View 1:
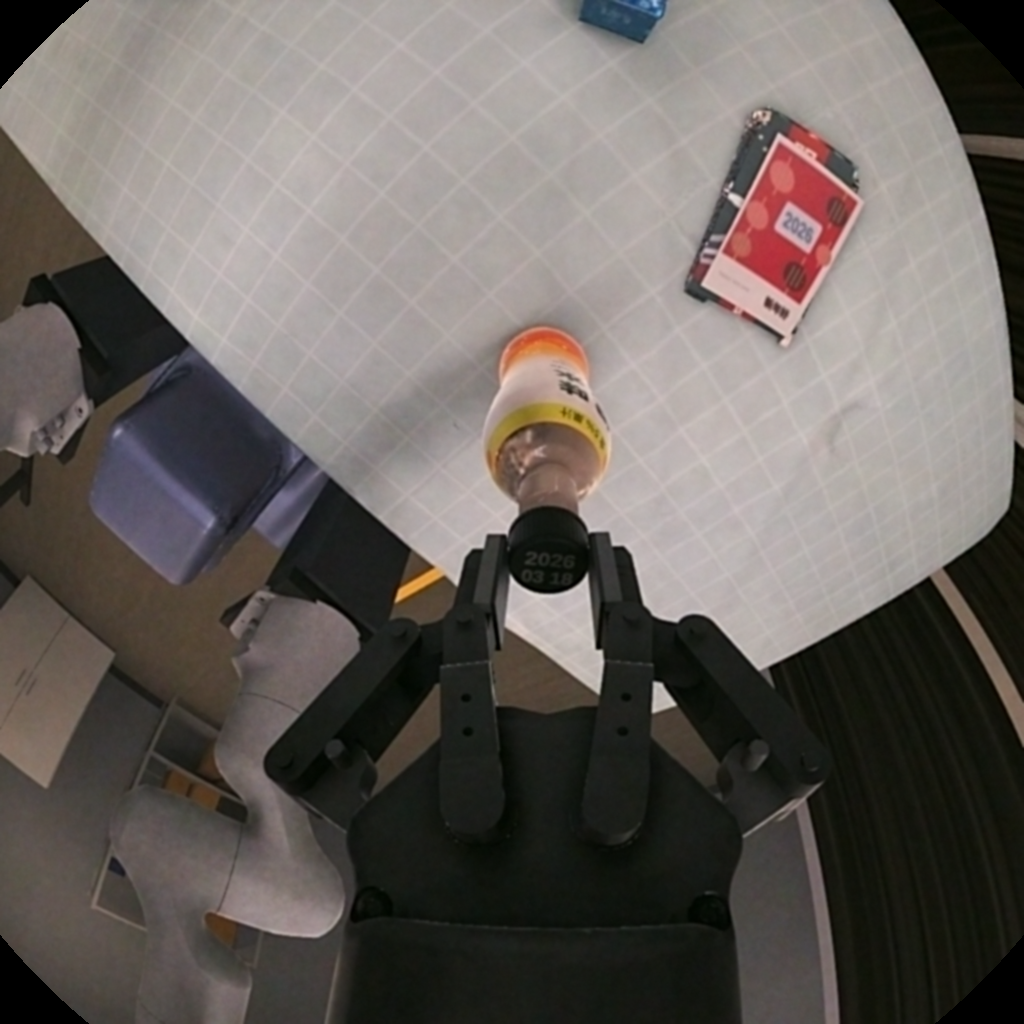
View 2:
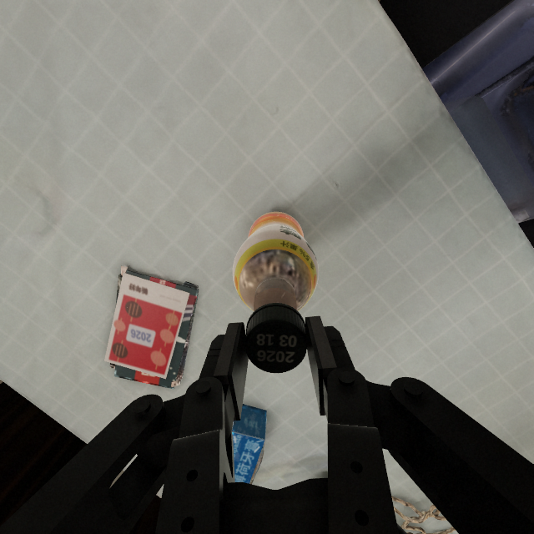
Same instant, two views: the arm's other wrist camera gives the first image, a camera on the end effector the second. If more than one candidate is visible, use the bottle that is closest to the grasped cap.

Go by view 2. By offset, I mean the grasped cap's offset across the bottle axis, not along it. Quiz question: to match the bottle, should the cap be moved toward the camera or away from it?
Toward it
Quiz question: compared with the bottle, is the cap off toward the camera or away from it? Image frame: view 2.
Away from it
